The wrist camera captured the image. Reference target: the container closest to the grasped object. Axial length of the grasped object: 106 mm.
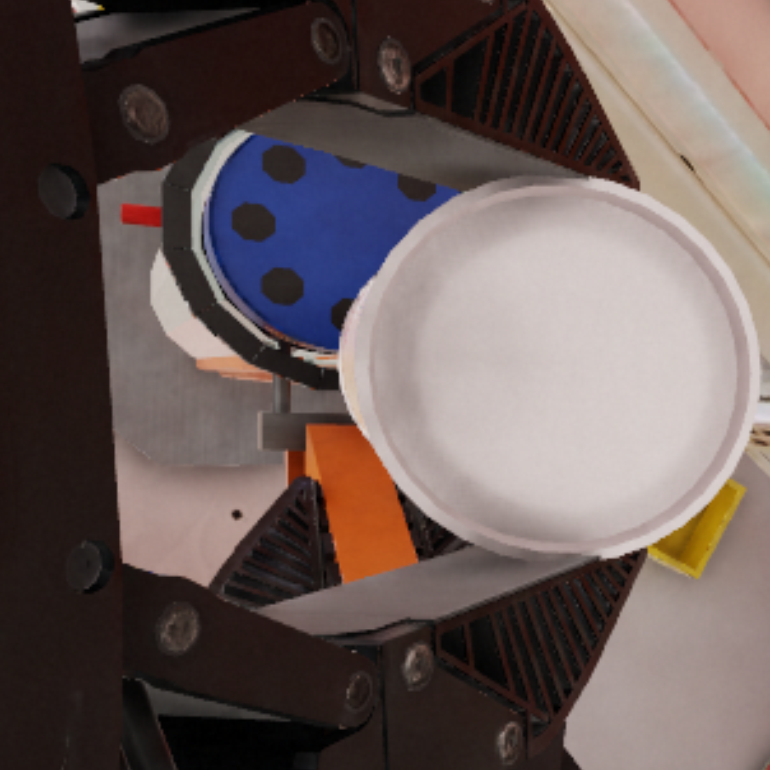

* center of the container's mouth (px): (353, 236)
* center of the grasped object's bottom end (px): (483, 366)
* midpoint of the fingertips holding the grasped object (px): (585, 370)
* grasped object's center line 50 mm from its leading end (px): (517, 368)
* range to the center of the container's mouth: 31.4 cm
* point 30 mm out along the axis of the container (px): (375, 224)

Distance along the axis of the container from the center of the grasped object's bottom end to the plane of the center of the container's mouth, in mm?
Can't tell exactly when looking along the axis: probably 23 to 55 mm. A side view would settle it.
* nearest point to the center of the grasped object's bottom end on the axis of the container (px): (376, 223)
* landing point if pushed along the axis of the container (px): (451, 366)

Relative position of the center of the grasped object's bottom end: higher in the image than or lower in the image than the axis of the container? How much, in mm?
lower, 32 mm

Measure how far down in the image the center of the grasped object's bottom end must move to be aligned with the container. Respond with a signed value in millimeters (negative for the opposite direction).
-32

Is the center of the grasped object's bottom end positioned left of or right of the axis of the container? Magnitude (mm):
right, 22 mm

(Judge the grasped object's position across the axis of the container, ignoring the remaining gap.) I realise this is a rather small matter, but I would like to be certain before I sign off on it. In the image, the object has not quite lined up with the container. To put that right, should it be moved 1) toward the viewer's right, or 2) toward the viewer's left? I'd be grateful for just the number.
2

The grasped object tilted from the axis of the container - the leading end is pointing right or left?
right

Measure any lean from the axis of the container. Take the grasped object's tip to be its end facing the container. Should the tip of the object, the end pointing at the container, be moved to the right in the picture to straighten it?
No
